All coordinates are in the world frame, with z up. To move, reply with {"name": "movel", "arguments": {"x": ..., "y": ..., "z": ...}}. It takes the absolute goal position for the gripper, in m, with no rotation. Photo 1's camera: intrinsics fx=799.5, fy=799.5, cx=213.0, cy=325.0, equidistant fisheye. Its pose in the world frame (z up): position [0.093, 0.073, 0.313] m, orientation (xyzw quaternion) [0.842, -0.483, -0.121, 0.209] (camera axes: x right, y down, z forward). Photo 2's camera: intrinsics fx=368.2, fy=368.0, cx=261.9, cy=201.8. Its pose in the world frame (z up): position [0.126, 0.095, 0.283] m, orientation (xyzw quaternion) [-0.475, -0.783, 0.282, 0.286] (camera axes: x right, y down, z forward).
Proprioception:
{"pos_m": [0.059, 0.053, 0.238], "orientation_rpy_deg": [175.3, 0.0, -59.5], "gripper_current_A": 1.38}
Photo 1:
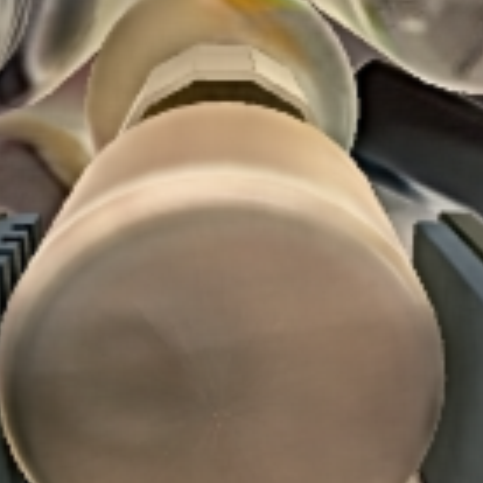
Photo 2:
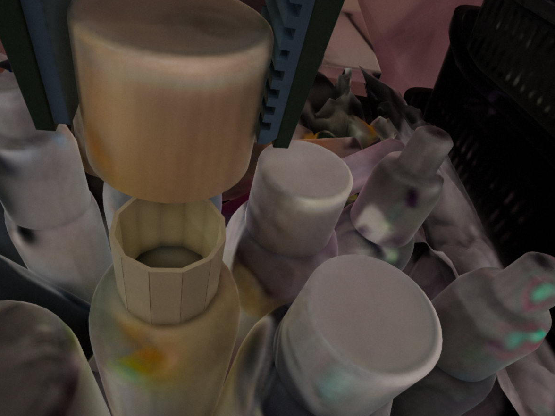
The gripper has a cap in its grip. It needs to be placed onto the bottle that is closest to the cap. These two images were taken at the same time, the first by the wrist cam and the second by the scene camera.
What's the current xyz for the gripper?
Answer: [0.059, 0.053, 0.238]

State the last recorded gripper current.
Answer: 1.38 A
